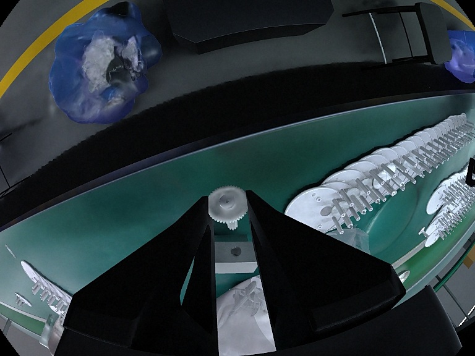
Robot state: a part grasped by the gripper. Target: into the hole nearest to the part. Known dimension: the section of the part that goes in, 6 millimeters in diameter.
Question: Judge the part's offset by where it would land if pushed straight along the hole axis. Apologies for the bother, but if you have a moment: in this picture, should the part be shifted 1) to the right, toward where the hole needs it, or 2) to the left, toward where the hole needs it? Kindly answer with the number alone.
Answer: 1
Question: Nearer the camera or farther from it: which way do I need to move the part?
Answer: Nearer the camera.
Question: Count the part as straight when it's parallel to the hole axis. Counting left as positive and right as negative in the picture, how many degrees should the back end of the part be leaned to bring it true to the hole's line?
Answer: -9°
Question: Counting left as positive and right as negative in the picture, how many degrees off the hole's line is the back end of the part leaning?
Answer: 9°
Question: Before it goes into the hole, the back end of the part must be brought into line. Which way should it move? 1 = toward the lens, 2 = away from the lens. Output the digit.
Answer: 2
